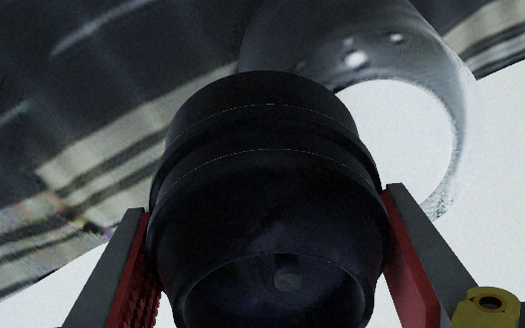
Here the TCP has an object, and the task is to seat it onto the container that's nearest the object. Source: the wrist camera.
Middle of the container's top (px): (375, 154)
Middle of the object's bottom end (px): (263, 155)
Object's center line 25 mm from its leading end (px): (267, 211)
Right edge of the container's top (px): (476, 131)
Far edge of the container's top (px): (389, 236)
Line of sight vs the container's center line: 28°
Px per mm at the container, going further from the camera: 2.7
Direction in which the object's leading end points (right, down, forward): [-0.07, -0.73, 0.68]
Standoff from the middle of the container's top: 9.4 mm
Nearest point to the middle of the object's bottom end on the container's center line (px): (380, 167)
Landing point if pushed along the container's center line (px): (262, 142)

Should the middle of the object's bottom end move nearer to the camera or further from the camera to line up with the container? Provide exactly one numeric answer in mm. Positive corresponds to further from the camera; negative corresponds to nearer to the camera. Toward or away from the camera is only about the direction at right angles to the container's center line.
13.5

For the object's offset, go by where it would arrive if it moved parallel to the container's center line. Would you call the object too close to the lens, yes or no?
Yes

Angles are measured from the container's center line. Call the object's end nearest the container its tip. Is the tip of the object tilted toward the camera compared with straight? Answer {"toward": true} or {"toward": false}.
{"toward": true}

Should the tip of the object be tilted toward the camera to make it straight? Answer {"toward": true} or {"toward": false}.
{"toward": false}
